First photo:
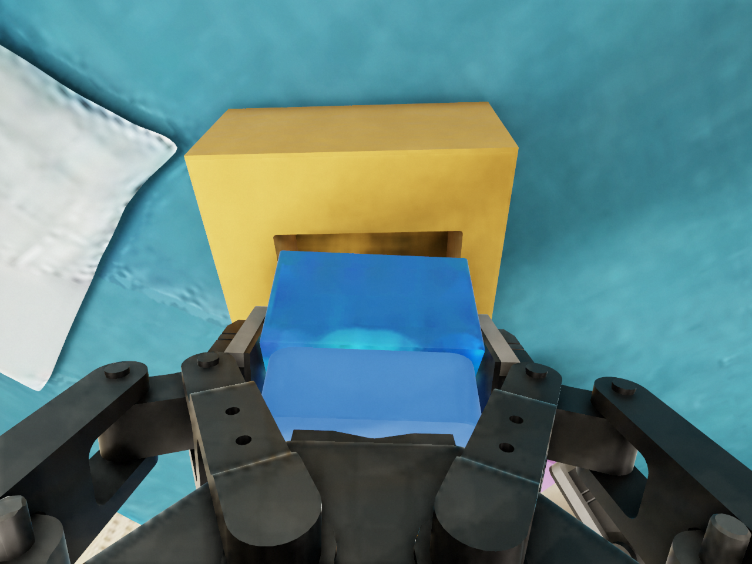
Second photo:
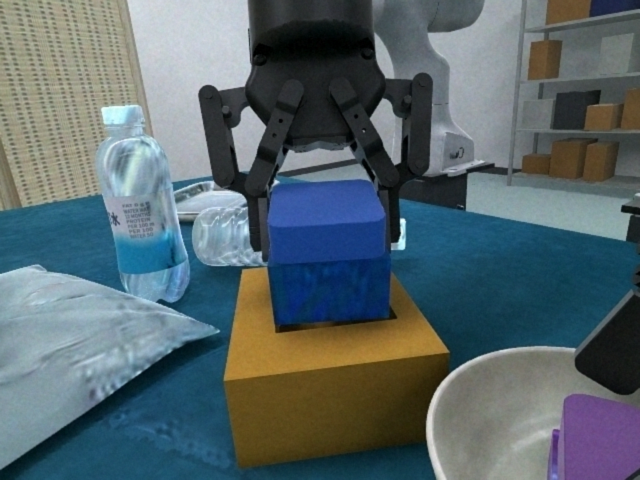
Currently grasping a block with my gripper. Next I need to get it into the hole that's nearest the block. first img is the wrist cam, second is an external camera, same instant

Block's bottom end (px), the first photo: [370, 315]
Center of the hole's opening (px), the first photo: [371, 307]
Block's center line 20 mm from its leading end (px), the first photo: [369, 359]
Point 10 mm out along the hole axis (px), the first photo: [370, 324]
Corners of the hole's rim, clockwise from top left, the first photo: [272, 234], [463, 230], [450, 365], [297, 367]
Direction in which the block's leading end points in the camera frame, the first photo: [0.01, -0.72, 0.70]
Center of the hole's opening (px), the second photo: [329, 298]
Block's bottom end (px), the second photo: [328, 287]
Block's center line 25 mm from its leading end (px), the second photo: [326, 252]
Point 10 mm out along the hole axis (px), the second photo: [328, 283]
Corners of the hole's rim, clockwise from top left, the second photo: [274, 281], [370, 271], [398, 318], [275, 333]
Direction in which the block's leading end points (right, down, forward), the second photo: [0.05, 0.88, 0.48]
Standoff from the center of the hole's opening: 6.4 mm
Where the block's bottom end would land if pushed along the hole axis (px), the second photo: [329, 297]
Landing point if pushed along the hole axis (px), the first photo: [371, 305]
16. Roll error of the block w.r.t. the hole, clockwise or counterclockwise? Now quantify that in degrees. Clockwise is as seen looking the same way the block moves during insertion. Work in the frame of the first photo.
5° clockwise
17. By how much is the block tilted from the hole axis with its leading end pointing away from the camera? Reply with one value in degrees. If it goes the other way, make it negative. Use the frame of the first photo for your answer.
-10
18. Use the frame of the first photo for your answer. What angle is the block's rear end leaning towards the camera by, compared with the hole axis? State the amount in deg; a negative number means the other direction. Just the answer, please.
-10
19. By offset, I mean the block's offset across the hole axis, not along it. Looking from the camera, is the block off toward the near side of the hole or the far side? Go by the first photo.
Near side
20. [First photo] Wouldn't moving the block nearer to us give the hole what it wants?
No
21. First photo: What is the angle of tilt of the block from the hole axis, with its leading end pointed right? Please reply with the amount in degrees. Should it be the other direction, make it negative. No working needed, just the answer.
0
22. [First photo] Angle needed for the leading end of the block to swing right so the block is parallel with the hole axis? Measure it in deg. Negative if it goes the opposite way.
0
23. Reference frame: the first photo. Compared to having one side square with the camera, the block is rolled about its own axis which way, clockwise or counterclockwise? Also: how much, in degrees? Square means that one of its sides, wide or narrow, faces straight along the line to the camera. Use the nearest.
1° clockwise
